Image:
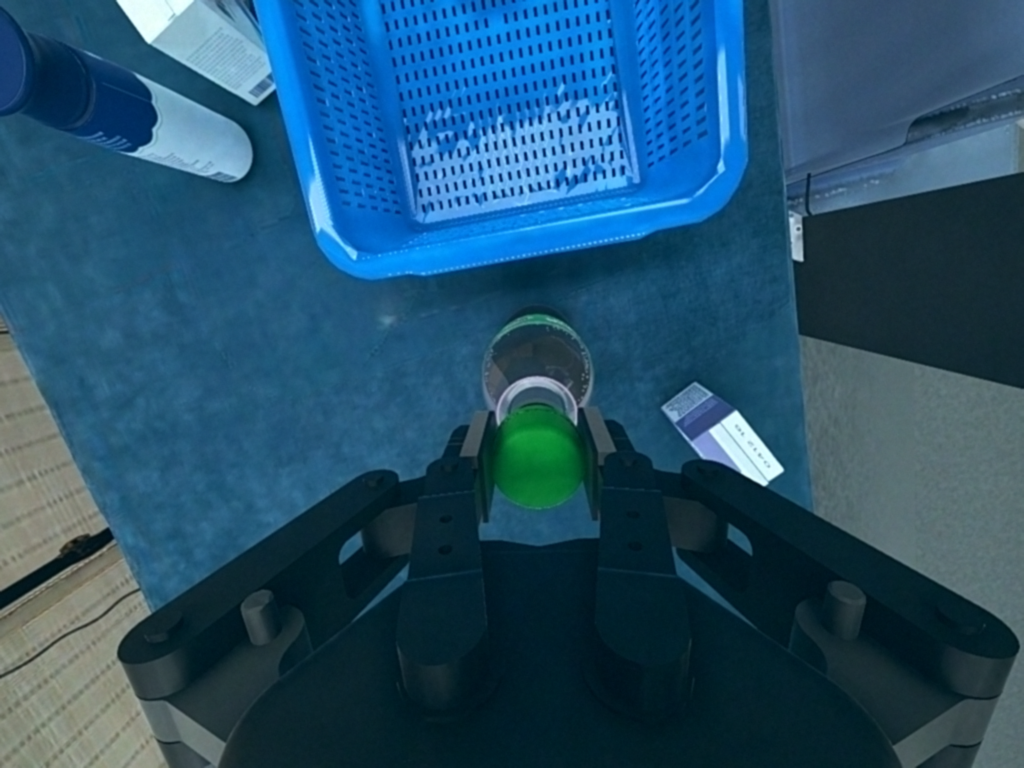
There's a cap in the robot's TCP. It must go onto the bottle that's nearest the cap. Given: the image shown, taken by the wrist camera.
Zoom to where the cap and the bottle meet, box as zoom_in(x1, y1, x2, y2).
zoom_in(460, 390, 590, 520)
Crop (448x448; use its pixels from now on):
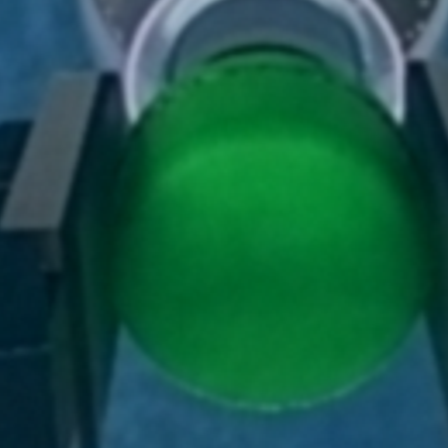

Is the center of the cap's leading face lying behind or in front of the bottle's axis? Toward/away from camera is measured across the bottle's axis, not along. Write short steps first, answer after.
Leading end at (265, 192), bottle at (265, 139)
Gap along the axis ≈ 11.1 mm
Pushed straight on, it lands at (265, 153)
Its miss has a component of 14.3 px away from the viewer
Scale that way ≈ 8.71 px/mm
Offset = 14.3 / 8.71 = 1.6 mm
Answer: behind
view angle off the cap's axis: 27°
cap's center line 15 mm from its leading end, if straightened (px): (265, 256)
